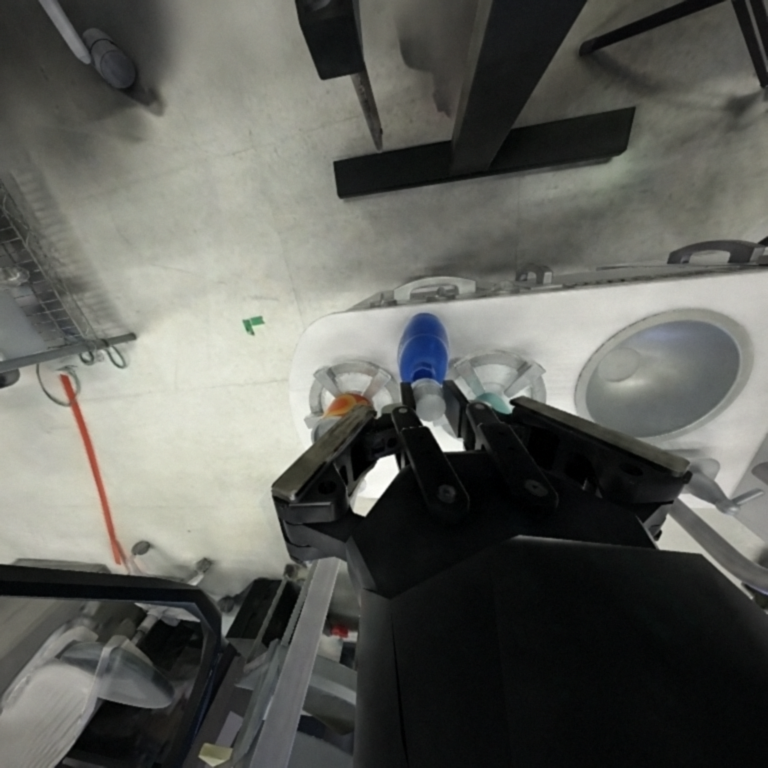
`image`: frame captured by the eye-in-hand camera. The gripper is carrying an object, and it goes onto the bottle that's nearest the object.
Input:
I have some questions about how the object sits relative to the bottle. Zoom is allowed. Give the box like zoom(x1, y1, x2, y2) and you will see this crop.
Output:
zoom(390, 350, 490, 450)
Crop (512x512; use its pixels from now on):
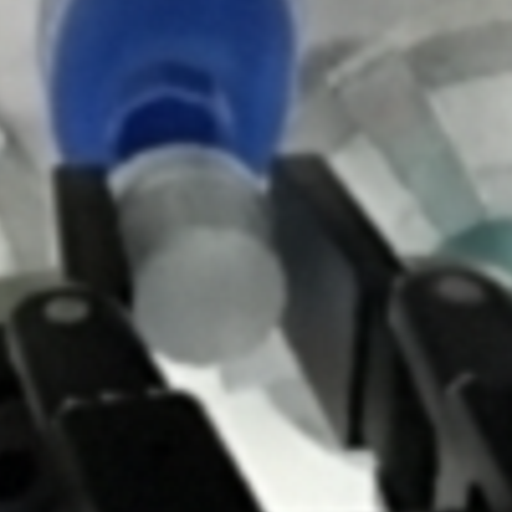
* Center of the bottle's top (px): [169, 144]
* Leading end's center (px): [178, 228]
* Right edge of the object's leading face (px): [268, 223]
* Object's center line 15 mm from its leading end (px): [197, 272]
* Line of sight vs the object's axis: 23°
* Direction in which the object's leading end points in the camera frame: [-0.01, -0.32, 0.95]
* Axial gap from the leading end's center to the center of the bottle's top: 25.3 mm
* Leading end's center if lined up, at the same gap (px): [169, 216]
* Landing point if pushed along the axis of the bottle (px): [176, 155]
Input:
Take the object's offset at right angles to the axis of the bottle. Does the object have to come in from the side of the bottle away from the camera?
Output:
Yes
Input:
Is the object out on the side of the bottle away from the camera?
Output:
Yes
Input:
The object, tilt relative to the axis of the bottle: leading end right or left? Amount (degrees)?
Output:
9° left
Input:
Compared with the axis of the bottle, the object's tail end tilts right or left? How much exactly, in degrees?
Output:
9° right
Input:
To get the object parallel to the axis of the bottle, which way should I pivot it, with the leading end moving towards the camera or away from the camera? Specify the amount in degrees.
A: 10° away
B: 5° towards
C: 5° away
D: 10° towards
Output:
B
